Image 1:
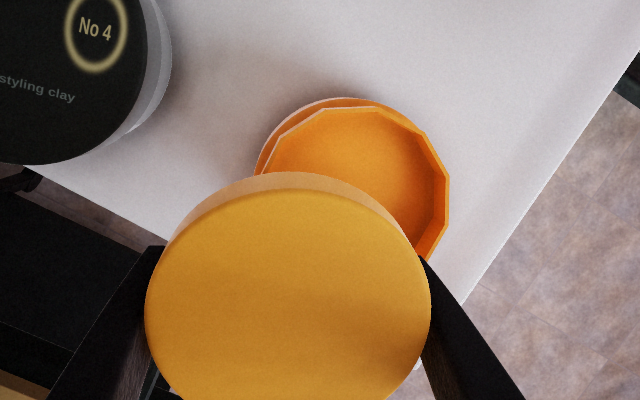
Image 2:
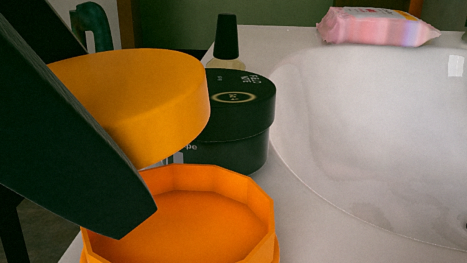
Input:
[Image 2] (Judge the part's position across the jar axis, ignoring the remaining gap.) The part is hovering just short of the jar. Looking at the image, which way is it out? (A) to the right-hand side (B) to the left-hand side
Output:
B

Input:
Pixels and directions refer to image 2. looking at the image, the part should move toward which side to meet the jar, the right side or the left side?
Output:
the right side

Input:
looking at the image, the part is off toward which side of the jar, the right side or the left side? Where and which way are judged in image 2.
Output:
the left side

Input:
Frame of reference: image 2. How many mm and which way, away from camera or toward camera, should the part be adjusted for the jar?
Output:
18.5 mm toward the camera.

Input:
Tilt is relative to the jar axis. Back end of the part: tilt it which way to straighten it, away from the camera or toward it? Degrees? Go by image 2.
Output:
Away from the camera, 2°

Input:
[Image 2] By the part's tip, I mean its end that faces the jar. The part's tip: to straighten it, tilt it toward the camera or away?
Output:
Toward, by 2°.

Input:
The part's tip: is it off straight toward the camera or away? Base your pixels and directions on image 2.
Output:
Away, by 2°.

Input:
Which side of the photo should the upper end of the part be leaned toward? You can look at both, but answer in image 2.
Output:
The right.

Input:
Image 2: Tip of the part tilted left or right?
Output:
Right

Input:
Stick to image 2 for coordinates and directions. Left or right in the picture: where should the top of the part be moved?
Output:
Right
